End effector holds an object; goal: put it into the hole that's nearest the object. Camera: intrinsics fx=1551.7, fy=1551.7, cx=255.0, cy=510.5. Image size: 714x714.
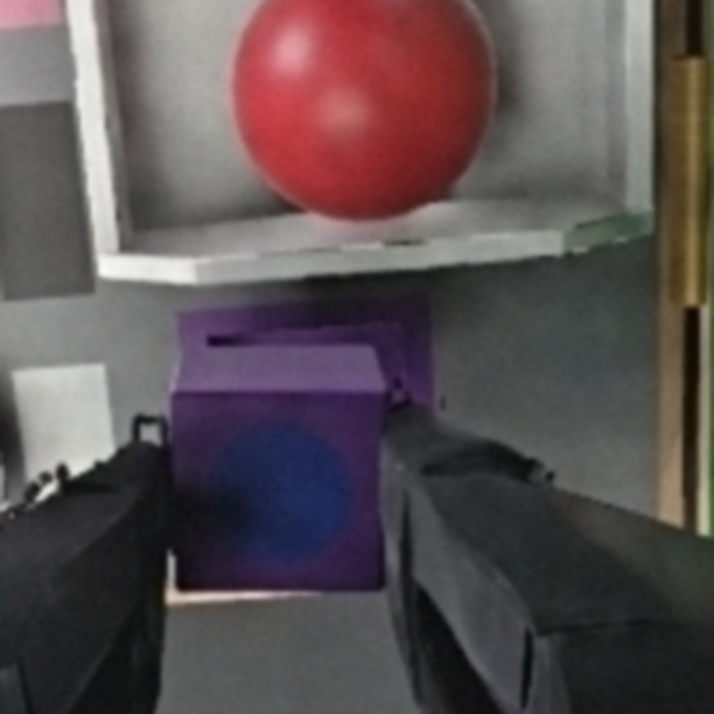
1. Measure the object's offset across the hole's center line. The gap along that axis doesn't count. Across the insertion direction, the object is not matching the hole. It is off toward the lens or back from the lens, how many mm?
Toward the lens, 4.4 mm.
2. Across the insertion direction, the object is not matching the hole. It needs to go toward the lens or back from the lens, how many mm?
Back from the lens, 4.4 mm.
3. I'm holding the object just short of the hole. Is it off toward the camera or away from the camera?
It's off toward the camera.
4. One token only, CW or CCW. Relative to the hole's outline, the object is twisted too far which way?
CW
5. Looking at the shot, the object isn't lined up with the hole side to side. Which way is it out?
Left
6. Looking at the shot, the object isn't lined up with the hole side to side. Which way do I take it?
Right
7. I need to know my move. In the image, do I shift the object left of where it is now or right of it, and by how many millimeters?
Right of it, 4.1 mm
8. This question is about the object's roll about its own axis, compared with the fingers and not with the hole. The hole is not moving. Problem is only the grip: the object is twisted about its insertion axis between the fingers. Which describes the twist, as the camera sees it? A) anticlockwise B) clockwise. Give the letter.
B
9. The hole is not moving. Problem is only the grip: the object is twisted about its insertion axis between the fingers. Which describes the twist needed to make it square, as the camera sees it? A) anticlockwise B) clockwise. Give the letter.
A
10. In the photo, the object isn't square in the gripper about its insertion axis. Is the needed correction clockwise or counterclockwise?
Counterclockwise
